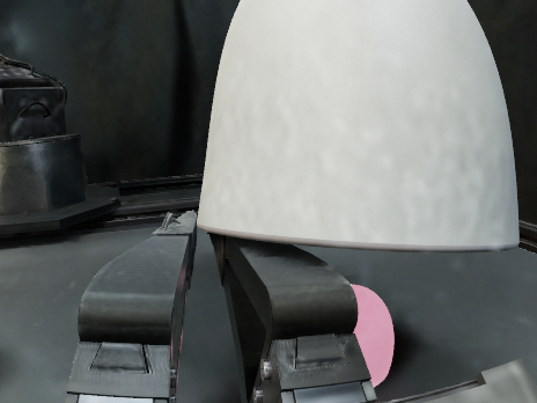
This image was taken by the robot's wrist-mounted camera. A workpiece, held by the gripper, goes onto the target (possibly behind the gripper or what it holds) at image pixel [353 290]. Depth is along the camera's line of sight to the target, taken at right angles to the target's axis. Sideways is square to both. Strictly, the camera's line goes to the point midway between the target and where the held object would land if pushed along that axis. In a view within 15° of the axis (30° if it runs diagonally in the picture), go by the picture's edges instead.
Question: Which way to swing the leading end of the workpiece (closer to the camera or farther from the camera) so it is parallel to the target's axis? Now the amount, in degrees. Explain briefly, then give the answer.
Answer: If it were straight, the workpiece would be seen about 72° from end-on
It's seen about 87° from end-on
Its back end leans 87 - 72 = 15° farther from the camera, so its leading end points closer to the camera
Answer: 15° farther

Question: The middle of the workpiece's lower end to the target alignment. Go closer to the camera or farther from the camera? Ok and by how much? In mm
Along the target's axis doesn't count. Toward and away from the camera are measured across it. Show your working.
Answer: Leading end at [357, 236], target at [353, 290]
Gap along the axis ≈ 24.1 mm
Pushed straight on, it lands at [352, 293]
Its miss has a component of 2.7 px closer to the camera
Scale that way ≈ 1.08 px/mm
Offset = 2.7 / 1.08 = 2.5 mm
Answer: 2.5 mm farther
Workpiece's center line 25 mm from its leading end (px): [360, 171]
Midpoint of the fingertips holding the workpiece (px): [201, 213]
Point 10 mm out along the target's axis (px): [355, 268]
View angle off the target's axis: 64°
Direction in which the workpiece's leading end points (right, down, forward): [-0.06, 1.00, -0.03]
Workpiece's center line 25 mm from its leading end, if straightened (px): [360, 171]
